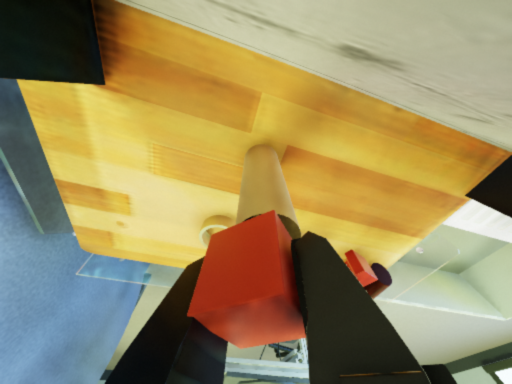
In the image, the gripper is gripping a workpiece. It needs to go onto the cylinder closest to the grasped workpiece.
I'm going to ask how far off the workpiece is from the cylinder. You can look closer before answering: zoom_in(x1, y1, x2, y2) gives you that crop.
zoom_in(160, 190, 330, 360)
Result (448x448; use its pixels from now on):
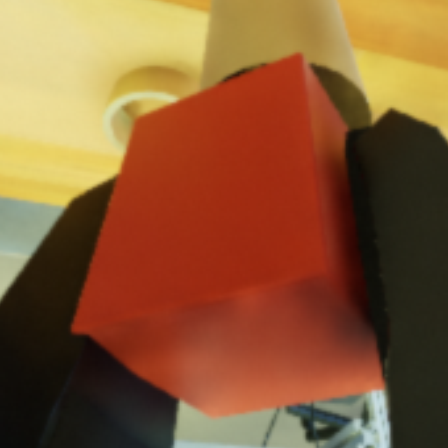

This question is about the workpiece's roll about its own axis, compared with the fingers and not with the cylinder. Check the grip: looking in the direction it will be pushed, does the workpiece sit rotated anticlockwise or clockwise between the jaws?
It sits rotated anticlockwise between the jaws.

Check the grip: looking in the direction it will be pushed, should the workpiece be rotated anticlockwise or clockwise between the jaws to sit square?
It should be rotated clockwise between the jaws.

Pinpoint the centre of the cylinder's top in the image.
(283, 128)

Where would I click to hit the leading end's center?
(258, 142)

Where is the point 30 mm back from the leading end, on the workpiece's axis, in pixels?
(257, 358)

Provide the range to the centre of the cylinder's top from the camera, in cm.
7.7 cm

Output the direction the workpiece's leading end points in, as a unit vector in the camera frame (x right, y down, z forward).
[0.01, -0.55, 0.84]

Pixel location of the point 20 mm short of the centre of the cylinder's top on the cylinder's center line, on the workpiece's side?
(293, 250)

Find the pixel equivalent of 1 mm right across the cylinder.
6.1

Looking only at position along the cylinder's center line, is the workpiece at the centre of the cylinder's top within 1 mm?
yes

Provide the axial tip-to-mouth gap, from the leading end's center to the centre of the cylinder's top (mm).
0.5 mm

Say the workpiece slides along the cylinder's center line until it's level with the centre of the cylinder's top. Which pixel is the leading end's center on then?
(258, 139)

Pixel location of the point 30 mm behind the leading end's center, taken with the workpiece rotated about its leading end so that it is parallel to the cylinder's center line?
(263, 357)
